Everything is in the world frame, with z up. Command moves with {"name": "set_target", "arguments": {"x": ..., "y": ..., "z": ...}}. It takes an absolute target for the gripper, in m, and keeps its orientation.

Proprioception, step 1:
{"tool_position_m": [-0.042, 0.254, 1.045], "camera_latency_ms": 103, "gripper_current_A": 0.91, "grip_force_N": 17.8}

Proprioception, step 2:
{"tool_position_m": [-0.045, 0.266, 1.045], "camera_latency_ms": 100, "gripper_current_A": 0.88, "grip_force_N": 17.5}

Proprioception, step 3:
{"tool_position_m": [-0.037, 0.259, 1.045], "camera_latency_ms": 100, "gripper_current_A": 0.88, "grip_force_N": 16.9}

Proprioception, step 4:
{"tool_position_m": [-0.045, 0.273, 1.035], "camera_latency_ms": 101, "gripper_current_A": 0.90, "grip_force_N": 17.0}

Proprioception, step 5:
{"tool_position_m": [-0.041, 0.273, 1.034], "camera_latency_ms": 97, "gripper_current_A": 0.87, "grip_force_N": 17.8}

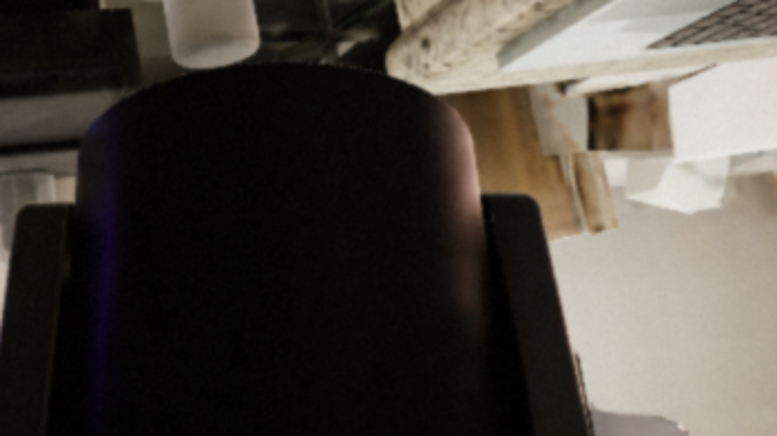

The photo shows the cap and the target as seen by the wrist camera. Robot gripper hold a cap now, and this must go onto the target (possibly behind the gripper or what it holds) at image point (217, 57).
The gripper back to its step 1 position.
{"name": "set_target", "arguments": {"x": -0.042, "y": 0.254, "z": 1.045}}
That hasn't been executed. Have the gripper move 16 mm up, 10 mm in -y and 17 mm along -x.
{"name": "set_target", "arguments": {"x": -0.058, "y": 0.263, "z": 1.050}}
